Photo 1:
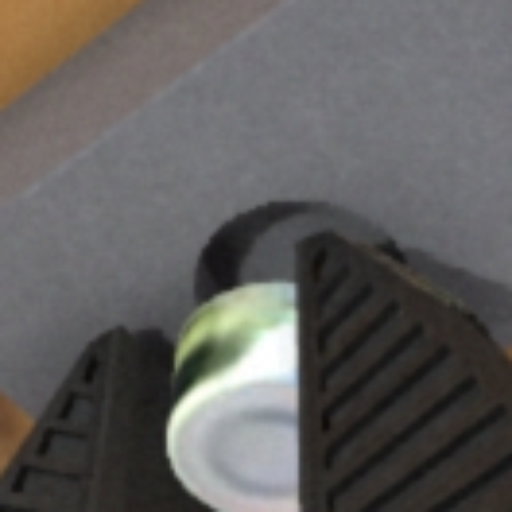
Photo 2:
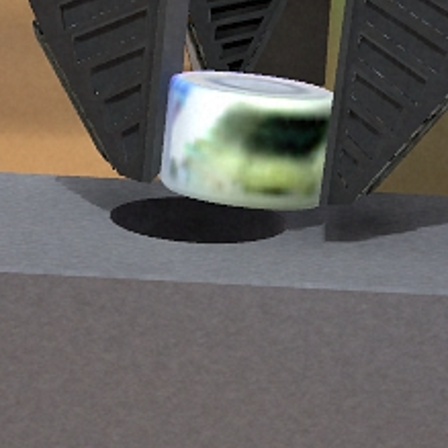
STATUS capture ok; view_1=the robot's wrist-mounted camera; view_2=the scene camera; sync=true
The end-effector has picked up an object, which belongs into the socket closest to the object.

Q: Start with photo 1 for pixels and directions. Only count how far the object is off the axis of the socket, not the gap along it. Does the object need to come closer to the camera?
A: Yes.

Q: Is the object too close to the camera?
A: No.

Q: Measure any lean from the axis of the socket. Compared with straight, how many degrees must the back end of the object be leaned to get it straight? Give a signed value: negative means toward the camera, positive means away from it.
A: -6°

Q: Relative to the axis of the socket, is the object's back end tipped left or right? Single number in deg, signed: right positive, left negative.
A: 1
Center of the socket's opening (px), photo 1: (302, 290)
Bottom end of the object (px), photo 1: (281, 352)
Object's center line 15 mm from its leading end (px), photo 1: (277, 456)
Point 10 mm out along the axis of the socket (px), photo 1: (299, 348)
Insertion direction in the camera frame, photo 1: [0.08, -0.50, 0.86]
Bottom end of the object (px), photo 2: (242, 194)
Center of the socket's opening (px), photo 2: (199, 219)
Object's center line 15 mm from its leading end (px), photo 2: (256, 84)
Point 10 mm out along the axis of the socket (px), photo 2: (203, 147)
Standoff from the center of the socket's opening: 2.9 mm
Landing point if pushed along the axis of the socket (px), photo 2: (241, 215)
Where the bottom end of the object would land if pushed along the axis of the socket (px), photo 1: (282, 335)
